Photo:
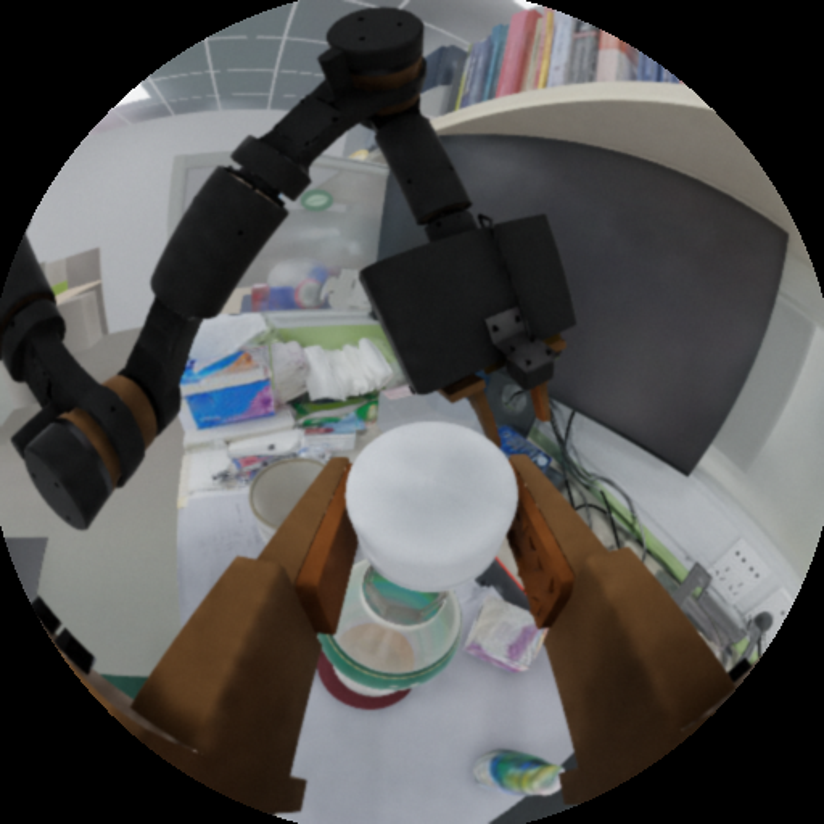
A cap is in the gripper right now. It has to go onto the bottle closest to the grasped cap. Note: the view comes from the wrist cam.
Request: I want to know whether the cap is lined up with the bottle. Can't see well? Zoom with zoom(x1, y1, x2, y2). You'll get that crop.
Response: zoom(250, 420, 550, 720)
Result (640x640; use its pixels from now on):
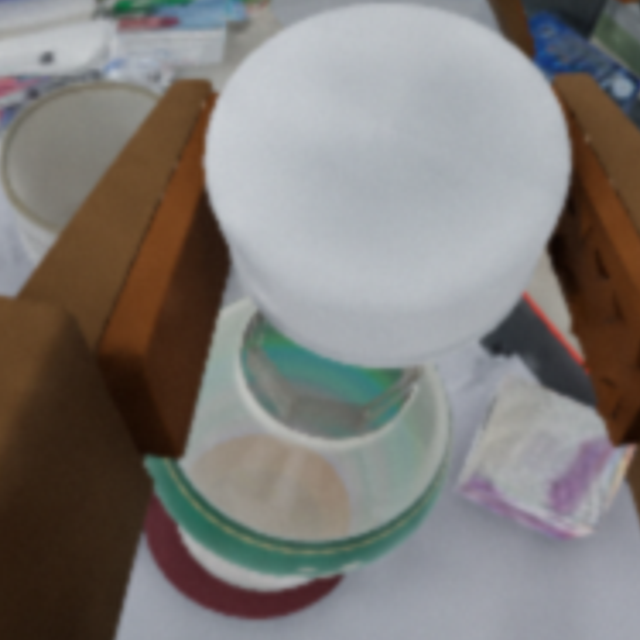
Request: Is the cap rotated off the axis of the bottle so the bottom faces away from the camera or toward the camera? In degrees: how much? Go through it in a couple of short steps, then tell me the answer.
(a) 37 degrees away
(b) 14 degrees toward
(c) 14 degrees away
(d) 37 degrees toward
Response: Bottom at (385, 218)
10 mm back along its center line: (387, 167)
If it were straight, that would be at (410, 151)
The difference has a component of 20.0 px toward the camera
At about 8.45 px/mm, that's 20.0 / 8.45 = 2.4 mm
Its upper end leans asin(2.4 / 10) = 14° that way, so its bottom points away from the camera
Answer: c
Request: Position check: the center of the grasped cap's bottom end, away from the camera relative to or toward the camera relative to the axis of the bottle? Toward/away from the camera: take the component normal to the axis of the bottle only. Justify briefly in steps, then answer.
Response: Bottom at (385, 218), bottle at (340, 331)
Gap along the axis ≈ 29.7 mm
Pushed straight on, it lands at (337, 342)
Its miss has a component of 11.0 px toward the camera
Scale that way ≈ 6.42 px/mm
Offset = 11.0 / 6.42 = 1.7 mm
Answer: toward
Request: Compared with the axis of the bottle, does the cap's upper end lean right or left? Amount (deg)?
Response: left, 8 degrees
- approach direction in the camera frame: [-0.17, 0.83, 0.53]
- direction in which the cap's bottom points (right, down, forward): [0.04, 0.73, 0.68]
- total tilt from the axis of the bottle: 16 degrees
